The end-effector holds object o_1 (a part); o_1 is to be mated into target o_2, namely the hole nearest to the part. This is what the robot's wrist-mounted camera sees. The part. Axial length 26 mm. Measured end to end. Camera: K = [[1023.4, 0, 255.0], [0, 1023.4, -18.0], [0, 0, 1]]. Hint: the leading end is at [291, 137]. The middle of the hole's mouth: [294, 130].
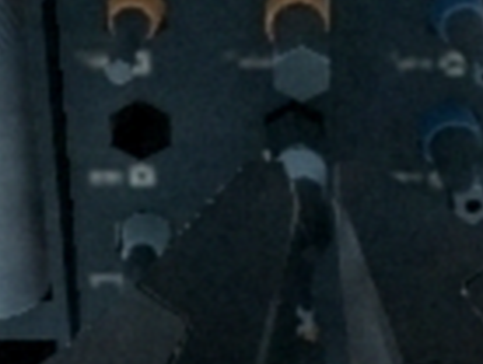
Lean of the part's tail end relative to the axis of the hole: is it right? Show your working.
Leading end at [291, 137]
20 mm back along its center line: [305, 224]
If it were straight, that would be at [297, 245]
The difference has a component of 9.3 px right
At about 10.3 px/mm, that's 9.3 / 10.3 = 0.9 mm
Its tail end leans asin(0.9 / 20) = 3° that way, so its leading end points left
Answer: Yes

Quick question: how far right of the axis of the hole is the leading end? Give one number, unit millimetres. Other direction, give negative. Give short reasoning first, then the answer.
Leading end at [291, 137], hole at [294, 130]
Gap along the axis ≈ 0.6 mm
Pushed straight in, it lands at [291, 135]
Its miss has a component of 3.2 px left
Scale that way ≈ 8.63 px/mm
Offset = 3.2 / 8.63 = 0.4 mm
Answer: -0.4

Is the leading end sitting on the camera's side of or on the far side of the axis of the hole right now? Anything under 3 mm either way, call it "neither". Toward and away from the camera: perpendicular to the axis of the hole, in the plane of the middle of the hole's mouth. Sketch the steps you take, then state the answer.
Leading end at [291, 137], hole at [294, 130]
Gap along the axis ≈ 0.6 mm
Pushed straight in, it lands at [291, 135]
Its miss has a component of 4.0 px away from the camera
Scale that way ≈ 7.46 px/mm
Offset = 4.0 / 7.46 = 0.5 mm
Answer: neither

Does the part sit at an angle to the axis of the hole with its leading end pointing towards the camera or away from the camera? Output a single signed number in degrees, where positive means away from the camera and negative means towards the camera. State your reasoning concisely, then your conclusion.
Leading end at [291, 137]
20 mm back along its center line: [305, 224]
If it were straight, that would be at [297, 245]
The difference has a component of 20.1 px towards the camera
At about 8.52 px/mm, that's 20.1 / 8.52 = 2.4 mm
Its tail end leans asin(2.4 / 20) = 7° that way, so its leading end points away from the camera
Answer: 7

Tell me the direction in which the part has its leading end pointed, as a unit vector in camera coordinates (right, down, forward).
[-0.03, -0.27, 0.96]
